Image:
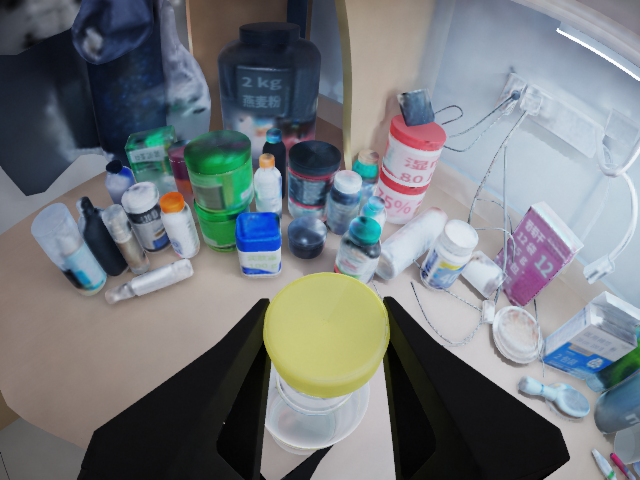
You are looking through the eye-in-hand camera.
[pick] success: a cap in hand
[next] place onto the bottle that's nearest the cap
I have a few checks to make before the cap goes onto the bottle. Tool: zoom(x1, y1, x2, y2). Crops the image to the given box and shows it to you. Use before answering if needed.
zoom(230, 270, 400, 440)
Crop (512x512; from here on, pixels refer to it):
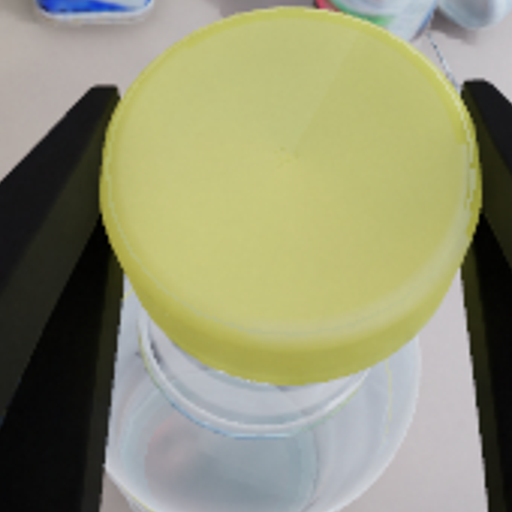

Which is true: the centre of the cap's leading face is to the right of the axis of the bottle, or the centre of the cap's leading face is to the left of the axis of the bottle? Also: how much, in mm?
right, 0.9 mm

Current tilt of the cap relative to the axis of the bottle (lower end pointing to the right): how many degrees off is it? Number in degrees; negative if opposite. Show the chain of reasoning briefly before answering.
Lower end at (291, 222)
10 mm back along its center line: (290, 188)
If it were straight, that would be at (299, 189)
The difference has a component of 8.9 px to the left
At about 8.9 px/mm, that's 8.9 / 8.9 = 1.0 mm
Its tail end leans asin(1.0 / 10) = 6° that way, so its lower end points to the right
So: 6

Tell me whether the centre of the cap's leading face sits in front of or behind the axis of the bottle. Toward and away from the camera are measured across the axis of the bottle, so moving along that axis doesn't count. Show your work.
Lower end at (291, 222), bottle at (271, 274)
Gap along the axis ≈ 27.9 mm
Pushed straight on, it lands at (273, 290)
Its miss has a component of 15.6 px toward the viewer
Scale that way ≈ 6.22 px/mm
Offset = 15.6 / 6.22 = 2.5 mm
So: in front
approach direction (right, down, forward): [-0.08, 0.66, 0.75]
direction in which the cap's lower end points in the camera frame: [0.03, 0.66, 0.75]
